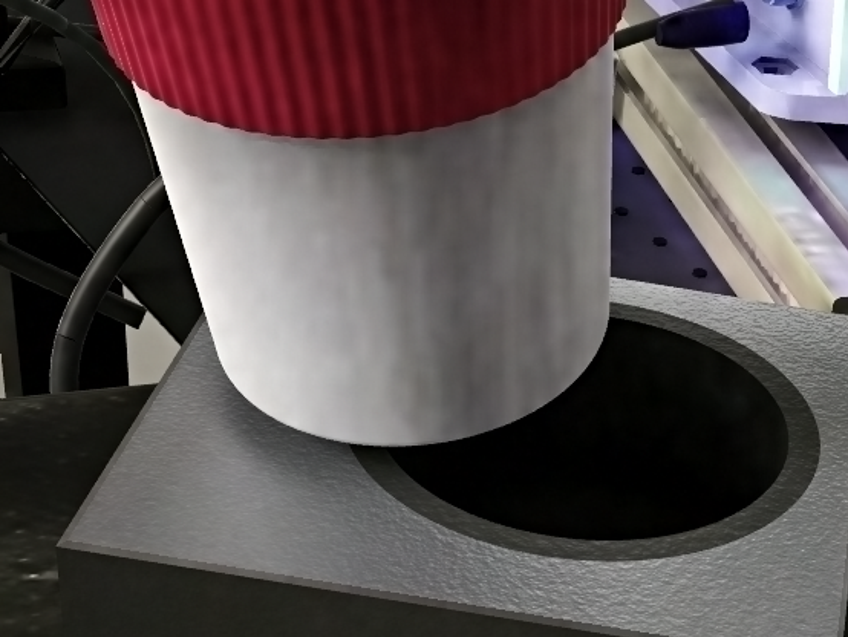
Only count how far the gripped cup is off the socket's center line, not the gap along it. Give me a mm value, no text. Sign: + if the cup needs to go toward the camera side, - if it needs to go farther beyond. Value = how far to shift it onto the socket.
10
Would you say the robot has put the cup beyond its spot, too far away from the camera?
Yes
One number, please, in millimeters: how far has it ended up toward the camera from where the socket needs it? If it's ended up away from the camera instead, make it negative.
-10 mm
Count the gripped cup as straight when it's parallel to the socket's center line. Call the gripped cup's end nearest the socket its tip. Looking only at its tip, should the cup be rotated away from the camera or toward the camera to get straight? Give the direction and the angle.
Toward the camera, 8°
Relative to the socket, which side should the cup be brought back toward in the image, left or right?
Right
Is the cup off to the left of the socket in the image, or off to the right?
It's off to the left.
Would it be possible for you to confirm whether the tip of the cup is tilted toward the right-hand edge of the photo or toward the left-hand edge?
It is tilted toward the right-hand edge.
